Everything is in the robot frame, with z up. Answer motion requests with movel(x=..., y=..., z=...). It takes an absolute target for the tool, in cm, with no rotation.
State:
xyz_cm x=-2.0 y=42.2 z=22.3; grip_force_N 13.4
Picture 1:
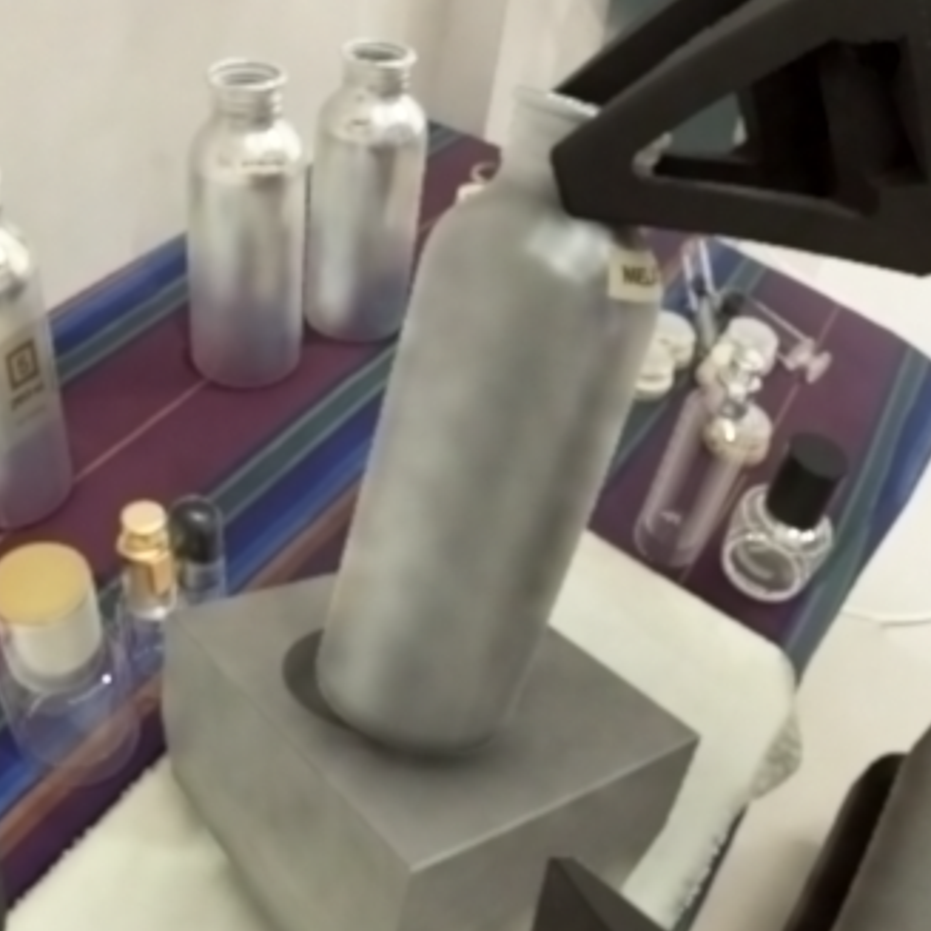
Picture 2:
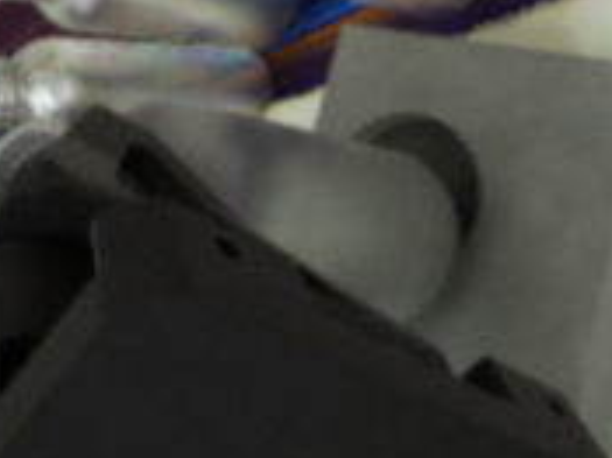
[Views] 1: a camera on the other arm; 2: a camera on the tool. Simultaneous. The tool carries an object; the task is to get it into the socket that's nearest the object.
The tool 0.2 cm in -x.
movel(x=-2.2, y=42.2, z=22.3)
